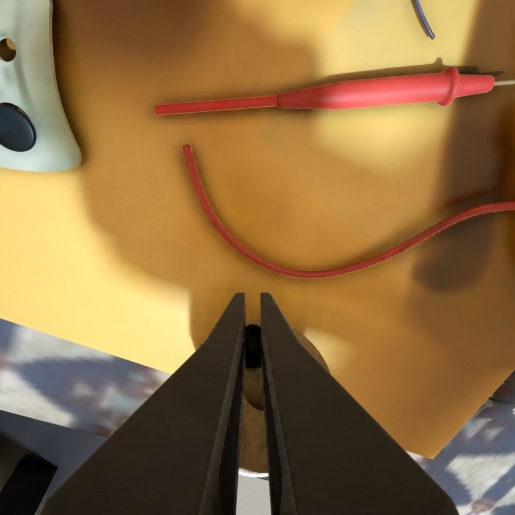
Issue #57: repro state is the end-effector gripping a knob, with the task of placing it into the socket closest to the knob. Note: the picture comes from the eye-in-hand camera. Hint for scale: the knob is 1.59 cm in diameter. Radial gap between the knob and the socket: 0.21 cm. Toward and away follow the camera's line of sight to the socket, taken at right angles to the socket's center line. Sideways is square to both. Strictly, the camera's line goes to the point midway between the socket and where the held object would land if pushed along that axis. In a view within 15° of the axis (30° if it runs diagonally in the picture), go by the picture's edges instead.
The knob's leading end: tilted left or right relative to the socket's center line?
right

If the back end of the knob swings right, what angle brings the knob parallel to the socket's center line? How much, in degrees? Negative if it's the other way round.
12

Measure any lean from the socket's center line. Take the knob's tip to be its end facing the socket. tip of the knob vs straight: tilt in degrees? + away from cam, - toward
-2°

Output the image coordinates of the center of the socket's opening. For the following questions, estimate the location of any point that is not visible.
(264,385)

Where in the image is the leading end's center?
(253,362)

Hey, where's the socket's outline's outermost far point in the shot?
(275,365)

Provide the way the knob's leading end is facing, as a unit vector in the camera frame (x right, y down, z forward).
[0.01, 0.70, 0.72]

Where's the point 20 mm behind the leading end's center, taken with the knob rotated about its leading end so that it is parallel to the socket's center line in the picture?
(262,340)

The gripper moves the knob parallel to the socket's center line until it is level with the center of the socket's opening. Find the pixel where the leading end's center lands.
(245,380)

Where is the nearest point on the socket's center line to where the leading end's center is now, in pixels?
(275,368)

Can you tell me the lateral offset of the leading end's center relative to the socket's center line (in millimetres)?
8.5 mm
